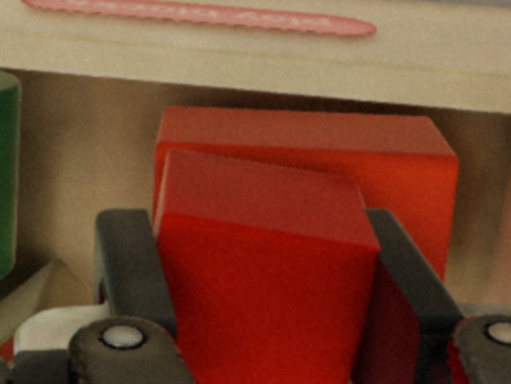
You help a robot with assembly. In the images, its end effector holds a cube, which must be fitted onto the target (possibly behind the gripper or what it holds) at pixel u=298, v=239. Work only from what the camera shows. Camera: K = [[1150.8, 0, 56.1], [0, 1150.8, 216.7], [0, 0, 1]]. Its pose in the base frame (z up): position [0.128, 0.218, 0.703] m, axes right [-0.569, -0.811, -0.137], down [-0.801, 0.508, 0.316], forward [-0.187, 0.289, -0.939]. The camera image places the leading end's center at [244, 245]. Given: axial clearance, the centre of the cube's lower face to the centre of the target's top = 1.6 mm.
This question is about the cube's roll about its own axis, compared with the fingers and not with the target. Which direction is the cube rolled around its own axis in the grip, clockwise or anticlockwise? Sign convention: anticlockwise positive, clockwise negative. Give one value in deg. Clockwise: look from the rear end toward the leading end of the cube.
-7
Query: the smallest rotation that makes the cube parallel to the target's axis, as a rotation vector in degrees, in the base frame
[1, 3, 0]
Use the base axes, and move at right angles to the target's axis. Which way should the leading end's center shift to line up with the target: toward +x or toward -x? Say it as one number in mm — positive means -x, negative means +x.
4
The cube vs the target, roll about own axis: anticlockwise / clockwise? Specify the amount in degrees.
7 deg clockwise
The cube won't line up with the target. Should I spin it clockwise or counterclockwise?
Spin it 7° counterclockwise.
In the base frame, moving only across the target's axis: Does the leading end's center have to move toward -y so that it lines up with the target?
Yes
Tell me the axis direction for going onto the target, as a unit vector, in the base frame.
[0.00, 0.00, -1.00]
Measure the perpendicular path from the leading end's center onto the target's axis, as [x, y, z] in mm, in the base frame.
[-4.2, -7.5, 0.0]
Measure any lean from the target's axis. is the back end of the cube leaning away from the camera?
yes
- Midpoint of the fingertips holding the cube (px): [237, 264]
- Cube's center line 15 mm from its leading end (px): [247, 285]
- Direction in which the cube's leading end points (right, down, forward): [0.12, -0.37, 0.92]
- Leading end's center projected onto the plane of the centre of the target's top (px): [244, 242]
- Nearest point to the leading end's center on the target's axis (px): [298, 243]
